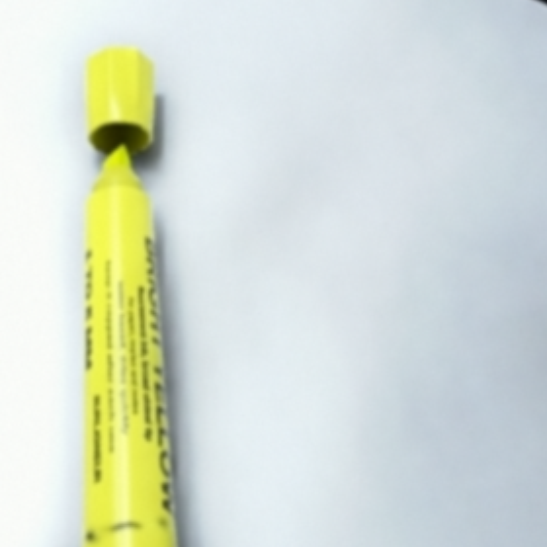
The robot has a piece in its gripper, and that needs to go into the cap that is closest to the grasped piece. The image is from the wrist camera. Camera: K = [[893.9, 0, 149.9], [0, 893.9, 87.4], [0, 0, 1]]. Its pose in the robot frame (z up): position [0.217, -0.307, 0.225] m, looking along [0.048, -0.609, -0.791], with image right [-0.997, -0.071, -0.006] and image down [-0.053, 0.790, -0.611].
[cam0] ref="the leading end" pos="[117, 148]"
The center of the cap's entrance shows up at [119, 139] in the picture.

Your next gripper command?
It's lined up and straight, so slide it straight in.

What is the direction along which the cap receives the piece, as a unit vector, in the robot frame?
[0.10, -0.99, 0.00]

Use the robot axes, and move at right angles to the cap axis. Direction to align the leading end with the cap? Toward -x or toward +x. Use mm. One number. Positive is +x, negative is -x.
-0.5

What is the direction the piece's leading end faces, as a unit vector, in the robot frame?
[0.12, -0.99, -0.01]
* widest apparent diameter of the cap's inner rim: 57 px
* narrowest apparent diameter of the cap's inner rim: 33 px
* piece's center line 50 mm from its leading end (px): [124, 338]
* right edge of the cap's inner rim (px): [149, 138]
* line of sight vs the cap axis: 55.5°
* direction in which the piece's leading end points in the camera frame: [-0.05, -0.78, 0.62]
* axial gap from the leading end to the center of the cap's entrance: 2.6 mm
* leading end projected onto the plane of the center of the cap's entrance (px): [117, 139]
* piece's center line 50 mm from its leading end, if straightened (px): [120, 340]
